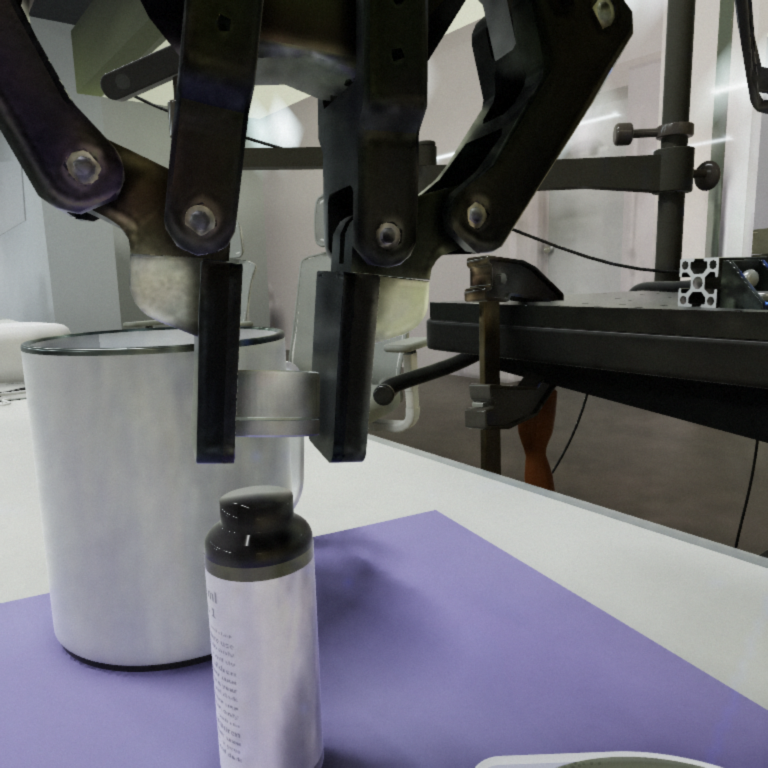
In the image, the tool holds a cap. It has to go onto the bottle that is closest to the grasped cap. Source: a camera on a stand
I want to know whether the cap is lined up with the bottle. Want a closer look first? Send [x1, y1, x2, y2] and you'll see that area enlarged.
[180, 330, 400, 550]
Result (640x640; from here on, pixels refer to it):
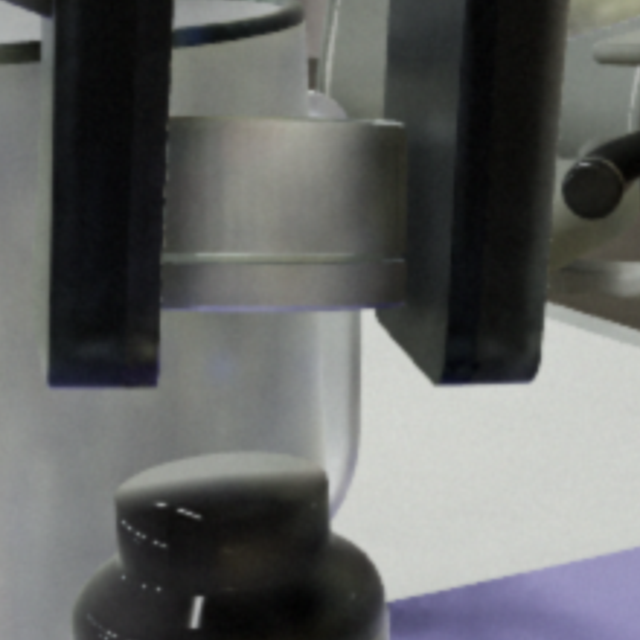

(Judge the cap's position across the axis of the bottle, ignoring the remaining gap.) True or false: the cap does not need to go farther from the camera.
False

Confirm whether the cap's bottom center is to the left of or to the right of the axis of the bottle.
right

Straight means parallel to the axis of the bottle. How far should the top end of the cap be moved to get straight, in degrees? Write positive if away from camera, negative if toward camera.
-10°

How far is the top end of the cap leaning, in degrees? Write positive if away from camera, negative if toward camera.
+10°
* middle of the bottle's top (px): [222, 485]
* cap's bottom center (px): [267, 303]
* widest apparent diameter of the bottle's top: 215 px
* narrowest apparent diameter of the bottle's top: 70 px
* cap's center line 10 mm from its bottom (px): [269, 168]
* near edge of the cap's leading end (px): [272, 312]
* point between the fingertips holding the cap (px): [279, 347]
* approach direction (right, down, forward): [0.02, 0.99, 0.17]
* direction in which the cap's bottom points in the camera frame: [-0.01, 1.00, -0.02]
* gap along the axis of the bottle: 15 mm
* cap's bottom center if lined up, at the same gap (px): [211, 300]
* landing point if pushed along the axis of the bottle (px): [277, 490]
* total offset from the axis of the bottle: 5 mm
